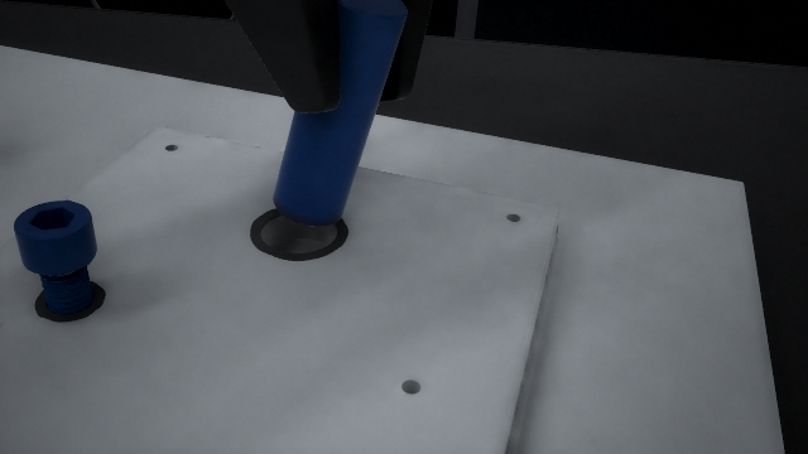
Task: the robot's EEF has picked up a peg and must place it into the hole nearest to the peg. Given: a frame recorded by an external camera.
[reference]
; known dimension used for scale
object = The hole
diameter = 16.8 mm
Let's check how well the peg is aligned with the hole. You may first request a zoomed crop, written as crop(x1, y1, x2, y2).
crop(70, 0, 520, 450)
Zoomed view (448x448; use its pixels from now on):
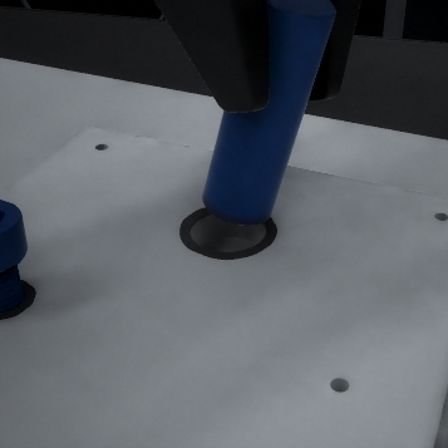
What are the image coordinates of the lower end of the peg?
(237, 204)
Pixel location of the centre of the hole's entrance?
(228, 229)
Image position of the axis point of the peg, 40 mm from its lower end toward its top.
(284, 45)
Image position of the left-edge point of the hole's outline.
(189, 230)
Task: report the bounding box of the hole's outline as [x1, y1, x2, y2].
[189, 209, 266, 252]
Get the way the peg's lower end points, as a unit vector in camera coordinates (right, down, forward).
[-0.30, 0.77, 0.56]
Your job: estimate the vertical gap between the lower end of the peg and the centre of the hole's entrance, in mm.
4.2 mm
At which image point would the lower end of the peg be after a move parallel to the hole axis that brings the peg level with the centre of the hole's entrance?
(237, 220)
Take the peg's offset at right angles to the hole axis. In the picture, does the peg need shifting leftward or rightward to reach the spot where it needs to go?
It needs shifting leftward.
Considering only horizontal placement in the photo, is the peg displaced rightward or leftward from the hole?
It's displaced rightward.
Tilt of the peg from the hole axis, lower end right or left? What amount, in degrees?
Left, 14°
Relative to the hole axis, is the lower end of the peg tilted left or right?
Left
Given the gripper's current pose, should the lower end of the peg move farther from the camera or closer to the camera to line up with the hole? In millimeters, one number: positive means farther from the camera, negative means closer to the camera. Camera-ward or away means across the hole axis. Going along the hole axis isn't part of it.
-3.7
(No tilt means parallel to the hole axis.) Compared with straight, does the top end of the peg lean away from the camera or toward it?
toward
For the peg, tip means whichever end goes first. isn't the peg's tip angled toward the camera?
no
